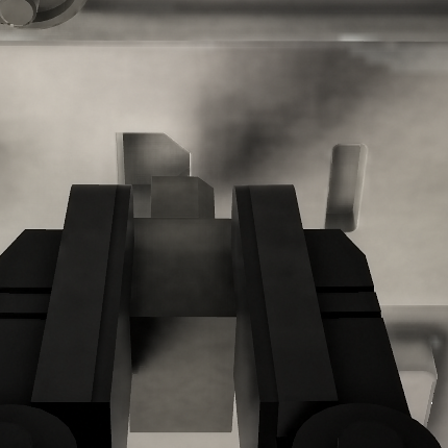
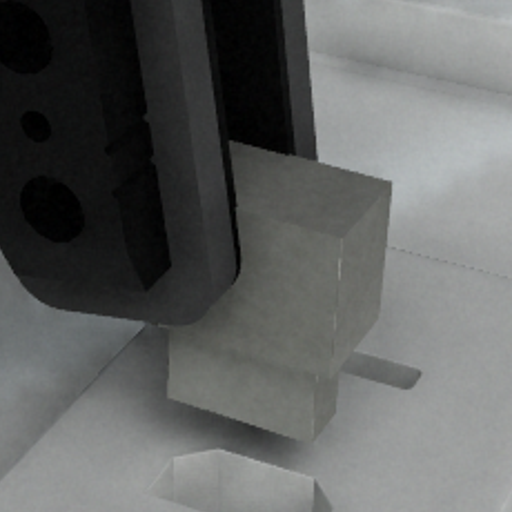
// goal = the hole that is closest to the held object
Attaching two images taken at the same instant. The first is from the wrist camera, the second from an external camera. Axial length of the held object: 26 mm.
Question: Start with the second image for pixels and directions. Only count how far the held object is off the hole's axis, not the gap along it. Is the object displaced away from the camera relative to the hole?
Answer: Yes

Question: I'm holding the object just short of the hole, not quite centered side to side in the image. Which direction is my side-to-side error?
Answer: Rightward.

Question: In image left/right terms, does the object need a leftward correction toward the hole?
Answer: Yes

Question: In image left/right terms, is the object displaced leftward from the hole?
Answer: No
